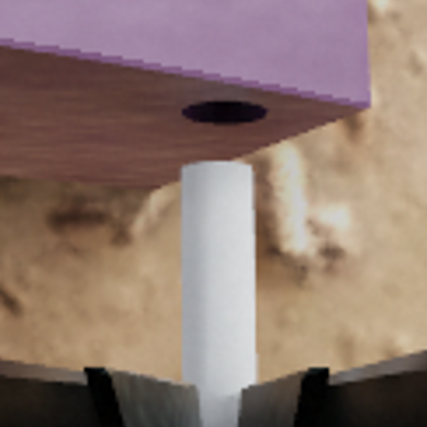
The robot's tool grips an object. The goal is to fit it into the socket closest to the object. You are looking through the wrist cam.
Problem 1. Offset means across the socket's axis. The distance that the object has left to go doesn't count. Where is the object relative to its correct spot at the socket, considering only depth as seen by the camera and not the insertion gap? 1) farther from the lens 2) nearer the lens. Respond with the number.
1
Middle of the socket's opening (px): (224, 113)
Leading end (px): (216, 169)
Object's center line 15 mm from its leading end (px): (218, 307)
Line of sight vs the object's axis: 77°
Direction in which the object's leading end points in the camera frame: [-0.01, -0.98, 0.17]
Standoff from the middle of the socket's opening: 6 mm
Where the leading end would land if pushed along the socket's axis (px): (216, 120)
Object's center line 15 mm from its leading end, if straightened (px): (216, 307)
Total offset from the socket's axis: 3 mm
